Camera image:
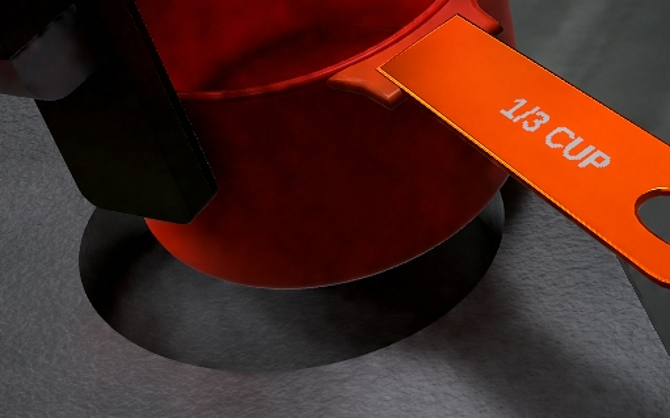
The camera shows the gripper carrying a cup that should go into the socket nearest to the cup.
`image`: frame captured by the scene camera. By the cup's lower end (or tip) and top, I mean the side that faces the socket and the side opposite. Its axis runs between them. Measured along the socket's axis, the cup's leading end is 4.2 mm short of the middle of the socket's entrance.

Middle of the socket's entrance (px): (290, 229)
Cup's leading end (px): (334, 155)
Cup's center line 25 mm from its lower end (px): (293, 28)
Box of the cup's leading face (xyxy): [145, 31, 526, 294]
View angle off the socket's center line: 53°
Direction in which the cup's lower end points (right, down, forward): [0.22, 0.71, 0.67]
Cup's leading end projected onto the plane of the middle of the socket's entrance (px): (337, 177)
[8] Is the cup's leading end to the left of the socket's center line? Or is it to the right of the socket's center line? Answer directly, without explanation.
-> Right
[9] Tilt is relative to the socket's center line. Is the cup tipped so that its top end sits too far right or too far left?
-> left
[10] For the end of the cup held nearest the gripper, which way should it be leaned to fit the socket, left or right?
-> right
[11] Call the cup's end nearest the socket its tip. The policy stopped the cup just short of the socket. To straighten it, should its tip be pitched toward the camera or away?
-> Its tip should be pitched toward the camera.
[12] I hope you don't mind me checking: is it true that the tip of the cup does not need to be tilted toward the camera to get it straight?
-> No
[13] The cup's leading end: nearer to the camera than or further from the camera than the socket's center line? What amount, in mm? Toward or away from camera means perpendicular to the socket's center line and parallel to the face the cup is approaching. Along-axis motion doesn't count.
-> Further, 11.3 mm
